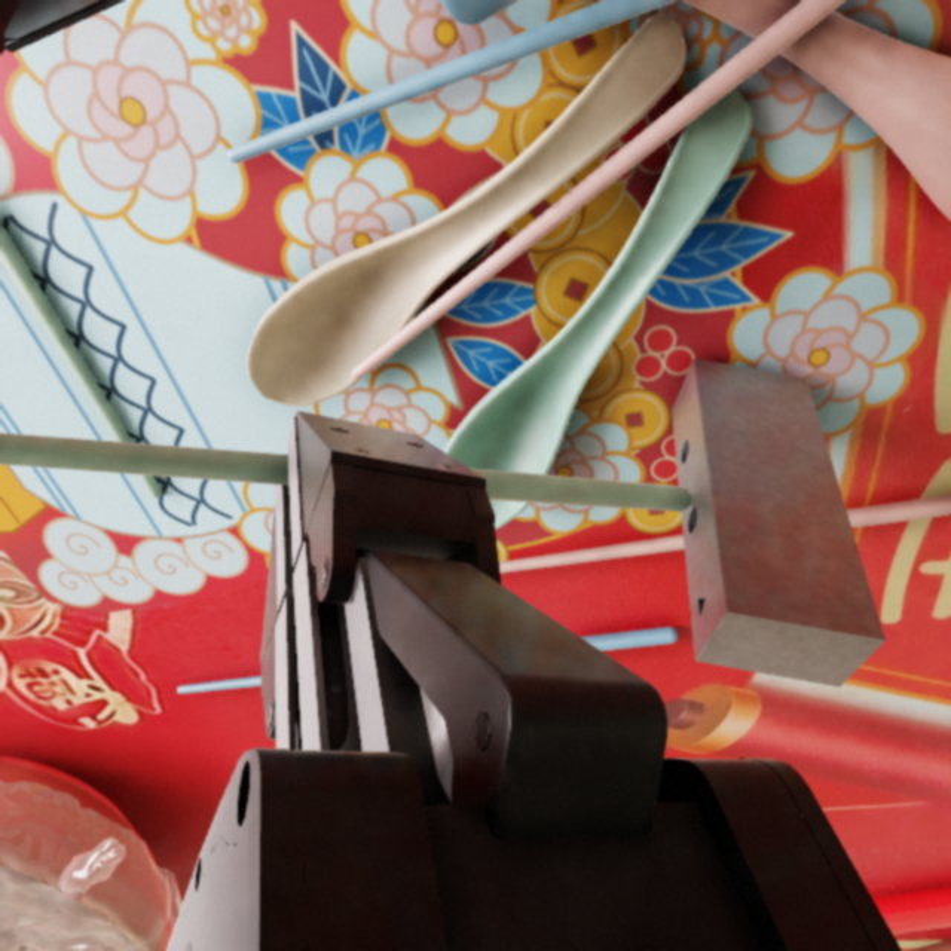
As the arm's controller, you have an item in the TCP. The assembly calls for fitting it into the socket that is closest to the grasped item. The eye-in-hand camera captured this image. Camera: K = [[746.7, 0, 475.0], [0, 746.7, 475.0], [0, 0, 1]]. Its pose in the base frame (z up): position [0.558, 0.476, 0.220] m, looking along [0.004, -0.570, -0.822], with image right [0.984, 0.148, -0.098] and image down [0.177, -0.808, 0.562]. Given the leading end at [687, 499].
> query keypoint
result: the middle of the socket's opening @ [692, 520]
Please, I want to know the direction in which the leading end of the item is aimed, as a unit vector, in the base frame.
[0.86, -0.21, -0.46]
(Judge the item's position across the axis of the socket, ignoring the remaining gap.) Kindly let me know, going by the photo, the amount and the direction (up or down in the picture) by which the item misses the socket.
Up, 5.4 mm
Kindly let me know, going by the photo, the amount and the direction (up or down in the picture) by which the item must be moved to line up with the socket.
Down, 5.4 mm
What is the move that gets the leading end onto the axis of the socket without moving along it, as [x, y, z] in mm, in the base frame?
[0.0, -4.7, 2.6]
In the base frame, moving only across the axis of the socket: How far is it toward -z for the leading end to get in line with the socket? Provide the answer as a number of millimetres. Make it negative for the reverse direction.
-2.6
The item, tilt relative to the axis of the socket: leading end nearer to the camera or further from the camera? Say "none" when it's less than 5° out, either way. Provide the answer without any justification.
further
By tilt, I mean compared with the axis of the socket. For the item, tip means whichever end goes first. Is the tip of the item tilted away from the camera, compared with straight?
Yes
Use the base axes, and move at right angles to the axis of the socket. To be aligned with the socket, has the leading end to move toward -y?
yes
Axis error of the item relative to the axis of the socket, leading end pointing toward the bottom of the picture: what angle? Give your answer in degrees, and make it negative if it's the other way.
-5
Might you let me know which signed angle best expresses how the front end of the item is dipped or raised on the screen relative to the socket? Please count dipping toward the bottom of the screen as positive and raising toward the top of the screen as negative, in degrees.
-5°
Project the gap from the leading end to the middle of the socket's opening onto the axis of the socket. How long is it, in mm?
2.6 mm
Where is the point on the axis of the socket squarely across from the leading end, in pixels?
[682, 519]
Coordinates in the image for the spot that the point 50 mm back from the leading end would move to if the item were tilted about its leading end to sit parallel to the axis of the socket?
[504, 466]
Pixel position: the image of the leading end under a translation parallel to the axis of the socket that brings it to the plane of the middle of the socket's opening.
[696, 501]
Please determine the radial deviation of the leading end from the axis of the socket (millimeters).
5.4 mm
